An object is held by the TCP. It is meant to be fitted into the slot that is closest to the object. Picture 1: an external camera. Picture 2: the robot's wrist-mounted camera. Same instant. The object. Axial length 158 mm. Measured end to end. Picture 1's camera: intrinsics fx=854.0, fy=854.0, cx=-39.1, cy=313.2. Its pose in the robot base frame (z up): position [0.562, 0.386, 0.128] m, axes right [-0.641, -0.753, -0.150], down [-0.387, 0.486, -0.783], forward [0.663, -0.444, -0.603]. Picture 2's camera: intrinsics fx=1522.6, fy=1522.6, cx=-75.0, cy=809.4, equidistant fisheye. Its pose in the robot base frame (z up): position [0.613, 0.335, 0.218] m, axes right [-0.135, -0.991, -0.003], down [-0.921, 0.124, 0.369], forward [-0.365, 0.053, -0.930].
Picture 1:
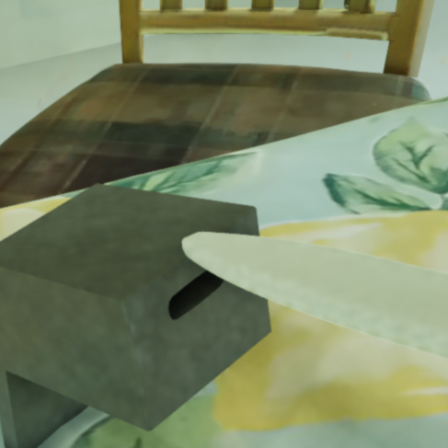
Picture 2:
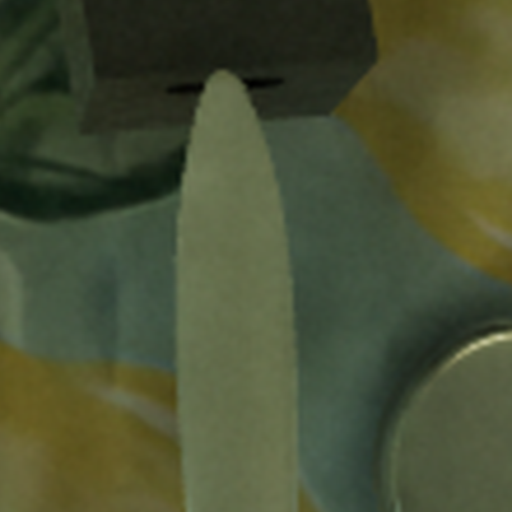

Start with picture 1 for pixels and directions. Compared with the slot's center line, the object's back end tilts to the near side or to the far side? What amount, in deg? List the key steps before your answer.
If it were straight, the object would be seen about 52° from end-on
It's seen about 48° from end-on
Its back end leans 52 - 48 = 4° to the near side, so its leading end points to the far side
Final answer: near side, 4 degrees
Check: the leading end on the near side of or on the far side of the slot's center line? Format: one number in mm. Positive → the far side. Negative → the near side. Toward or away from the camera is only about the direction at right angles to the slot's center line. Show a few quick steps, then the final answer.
Picture 1: leading end at (185, 241), slot at (197, 291)
Picture 2: leading end at (222, 70), slot at (223, 85)
Let g be the gap along the axis, d the offset away from picture 1's camera, and s the offset downward in picture 1
s ≈ -6.7 mm
In picture 1 it looks -3.5 mm out along the axis: 0.81 g + 0.59 d + 0.02 s = -3.5
In picture 2 it looks 0.1 mm across the axis (right is positive): 0.67 d - 0.74 s = 0.1
Solving: g = 1.1 mm, d = -7.3 mm
Final answer: -7.3
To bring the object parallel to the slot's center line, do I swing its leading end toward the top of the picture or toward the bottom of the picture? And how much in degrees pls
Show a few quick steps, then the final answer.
Leading end at (185, 241)
30 mm back along its center line: (376, 296)
If it were straight, that would be at (391, 281)
The difference has a component of 18.0 px toward the bottom of the picture
At about 8.73 px/mm, that's 18.0 / 8.73 = 2.1 mm
Its back end leans asin(2.1 / 30) = 4° that way, so its leading end points toward the top of the picture
Final answer: down, 4 degrees
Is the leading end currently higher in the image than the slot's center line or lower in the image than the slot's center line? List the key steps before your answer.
Leading end at (185, 241), slot at (197, 291)
Gap along the axis ≈ 1.1 mm
Pushed straight in, it lands at (179, 239)
Its miss has a component of 45.9 px toward the top of the picture
Scale that way ≈ 6.83 px/mm
Offset = 45.9 / 6.83 = 6.7 mm
Final answer: higher
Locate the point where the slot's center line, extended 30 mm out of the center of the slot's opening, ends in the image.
(394, 340)
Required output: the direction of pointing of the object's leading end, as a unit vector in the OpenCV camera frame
[-0.53, -0.28, 0.80]
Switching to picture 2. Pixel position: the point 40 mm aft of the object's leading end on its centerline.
(239, 448)
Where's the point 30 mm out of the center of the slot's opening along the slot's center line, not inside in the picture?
(264, 349)
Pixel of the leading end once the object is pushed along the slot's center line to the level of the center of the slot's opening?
(220, 61)
